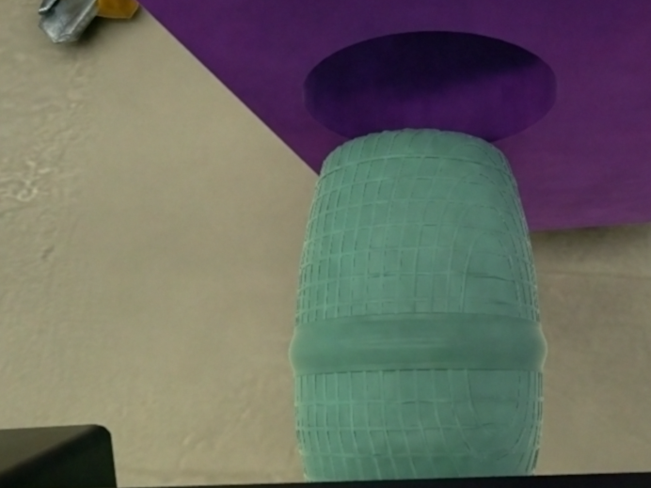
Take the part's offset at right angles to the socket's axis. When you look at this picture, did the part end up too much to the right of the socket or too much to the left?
left
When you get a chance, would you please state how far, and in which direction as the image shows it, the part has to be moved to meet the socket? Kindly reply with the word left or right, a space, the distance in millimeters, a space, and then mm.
right 3.0 mm
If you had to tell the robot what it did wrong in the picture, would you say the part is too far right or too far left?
I'd say it's too far left.
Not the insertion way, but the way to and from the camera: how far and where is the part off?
6.2 mm too far from the camera
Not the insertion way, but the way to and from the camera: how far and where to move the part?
6.2 mm closer to the camera
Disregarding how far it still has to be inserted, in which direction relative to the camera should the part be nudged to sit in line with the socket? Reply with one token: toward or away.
toward
